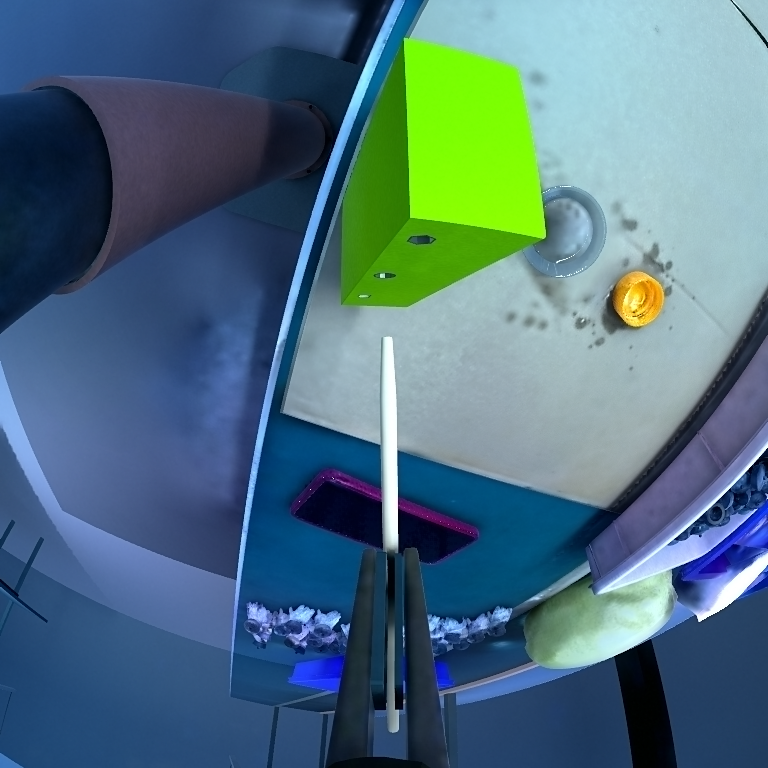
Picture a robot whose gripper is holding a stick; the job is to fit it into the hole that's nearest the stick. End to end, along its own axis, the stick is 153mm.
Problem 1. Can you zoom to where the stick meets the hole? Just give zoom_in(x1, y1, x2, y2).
zoom_in(300, 240, 510, 450)
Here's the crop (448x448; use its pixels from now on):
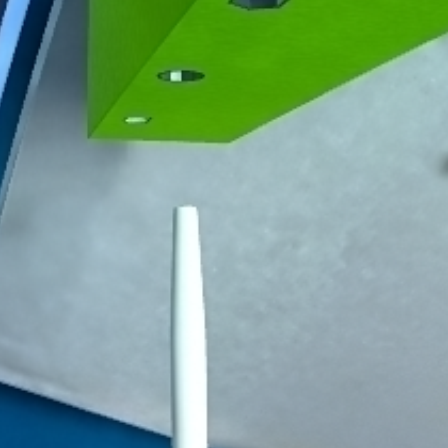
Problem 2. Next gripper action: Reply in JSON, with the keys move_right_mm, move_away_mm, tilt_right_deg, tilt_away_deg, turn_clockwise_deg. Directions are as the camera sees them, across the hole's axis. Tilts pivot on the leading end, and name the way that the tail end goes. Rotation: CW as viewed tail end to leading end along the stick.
{"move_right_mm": -0.5, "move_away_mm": -3.3, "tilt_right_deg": -1, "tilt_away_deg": 4, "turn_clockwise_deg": 0}
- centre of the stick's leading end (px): [184, 205]
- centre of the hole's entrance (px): [180, 76]
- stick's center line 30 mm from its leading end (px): [189, 422]
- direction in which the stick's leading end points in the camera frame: [-0.02, -1.00, 0.02]
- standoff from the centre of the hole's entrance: 17.6 mm
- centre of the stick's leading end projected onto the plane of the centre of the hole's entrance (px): [184, 81]
